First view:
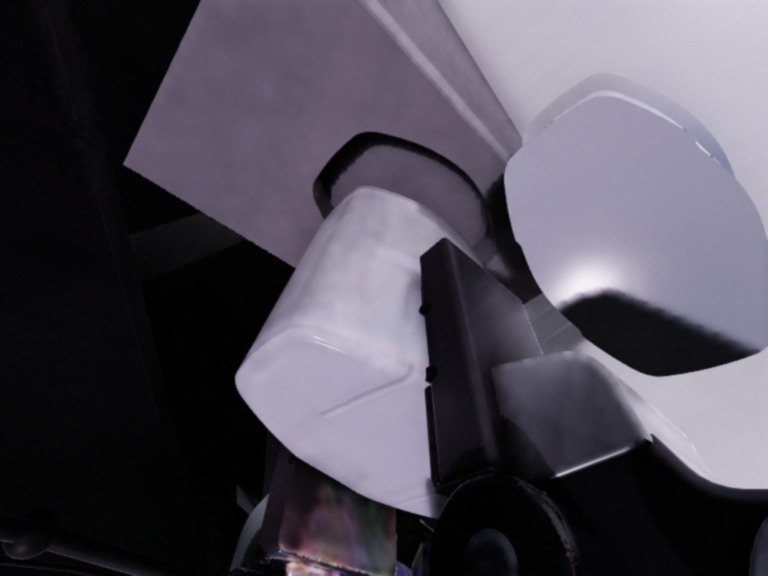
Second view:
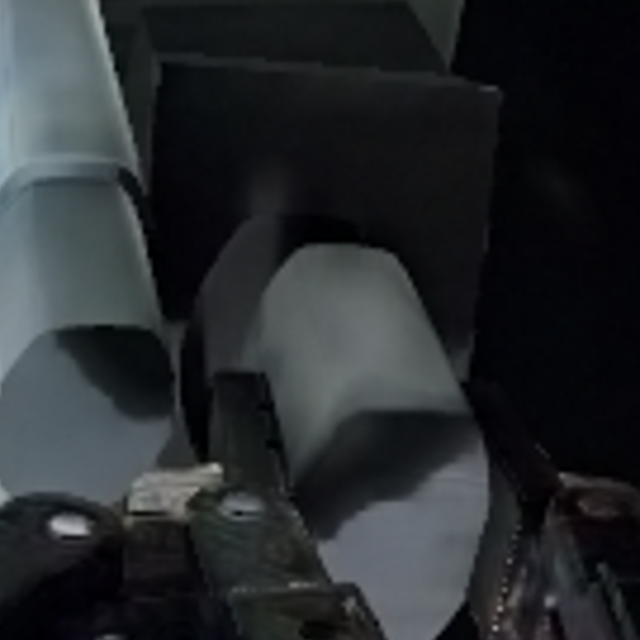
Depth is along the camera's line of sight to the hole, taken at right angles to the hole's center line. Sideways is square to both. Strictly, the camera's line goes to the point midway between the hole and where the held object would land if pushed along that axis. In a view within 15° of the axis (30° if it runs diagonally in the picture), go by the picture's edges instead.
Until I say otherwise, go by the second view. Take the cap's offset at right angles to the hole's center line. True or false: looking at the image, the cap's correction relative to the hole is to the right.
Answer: False
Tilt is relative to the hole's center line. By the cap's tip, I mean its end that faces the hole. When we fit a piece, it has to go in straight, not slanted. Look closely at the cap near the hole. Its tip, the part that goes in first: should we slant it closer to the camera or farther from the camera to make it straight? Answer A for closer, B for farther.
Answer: B
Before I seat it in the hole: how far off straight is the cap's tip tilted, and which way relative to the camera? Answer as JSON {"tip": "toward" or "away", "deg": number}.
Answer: {"tip": "toward", "deg": 11.3}
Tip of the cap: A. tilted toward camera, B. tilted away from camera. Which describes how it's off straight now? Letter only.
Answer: A
